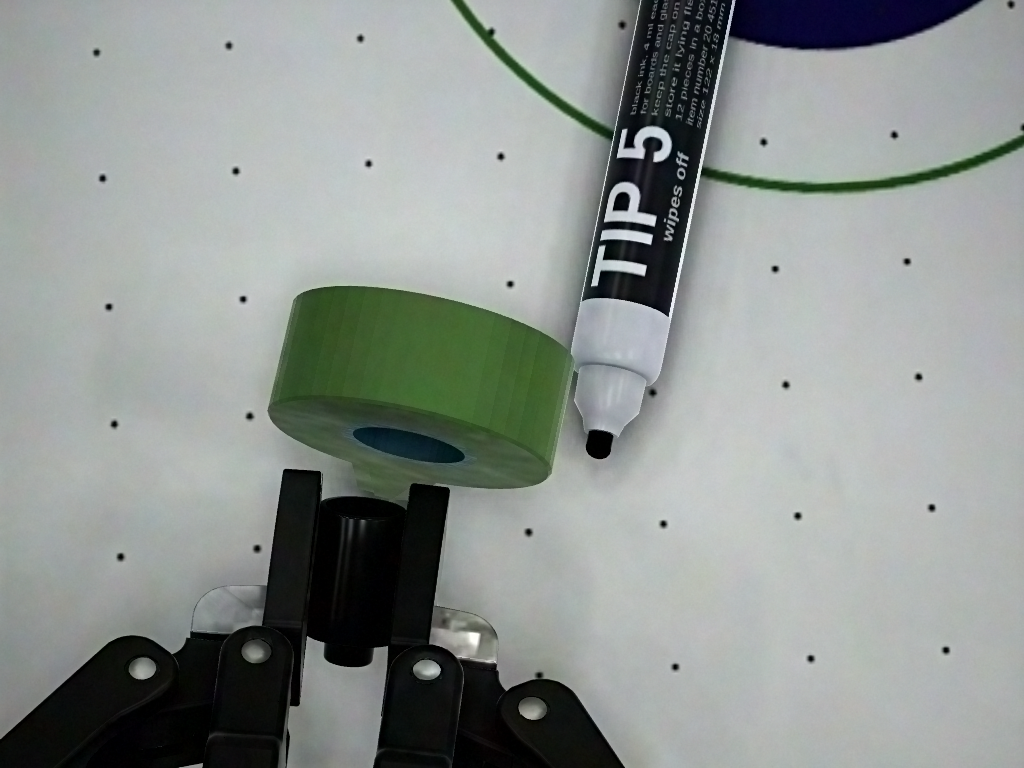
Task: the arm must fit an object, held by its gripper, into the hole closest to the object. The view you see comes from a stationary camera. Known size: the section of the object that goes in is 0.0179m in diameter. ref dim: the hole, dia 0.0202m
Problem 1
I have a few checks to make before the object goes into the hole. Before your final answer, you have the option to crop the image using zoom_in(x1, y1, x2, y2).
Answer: zoom_in(140, 328, 580, 768)
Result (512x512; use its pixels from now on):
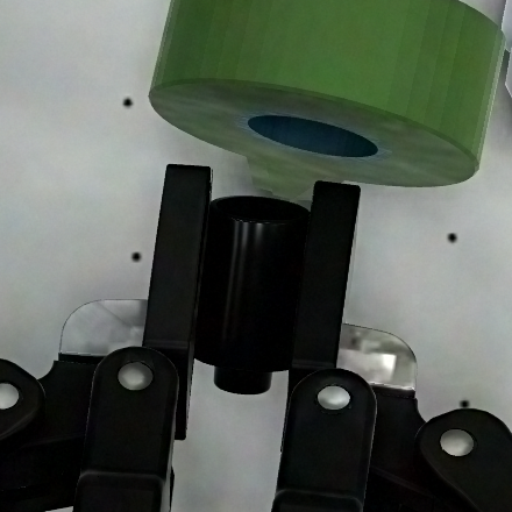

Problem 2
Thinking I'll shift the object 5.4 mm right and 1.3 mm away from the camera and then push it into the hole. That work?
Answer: No. Tilt the object's back end 7° left and 26° toward the camera, pivoting on its leading end. Then make that move, and slide it straight in.
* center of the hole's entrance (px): [312, 136]
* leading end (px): [260, 208]
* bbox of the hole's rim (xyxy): [247, 115, 377, 157]
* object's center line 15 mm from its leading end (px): [250, 304]
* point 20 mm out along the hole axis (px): [284, 263]
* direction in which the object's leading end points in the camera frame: [0.11, -0.97, -0.21]
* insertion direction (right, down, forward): [0.21, -0.95, 0.25]
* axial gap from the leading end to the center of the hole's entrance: 13.0 mm
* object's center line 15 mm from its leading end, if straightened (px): [238, 304]
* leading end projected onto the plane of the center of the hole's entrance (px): [278, 126]
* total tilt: 27°
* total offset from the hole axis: 5.5 mm
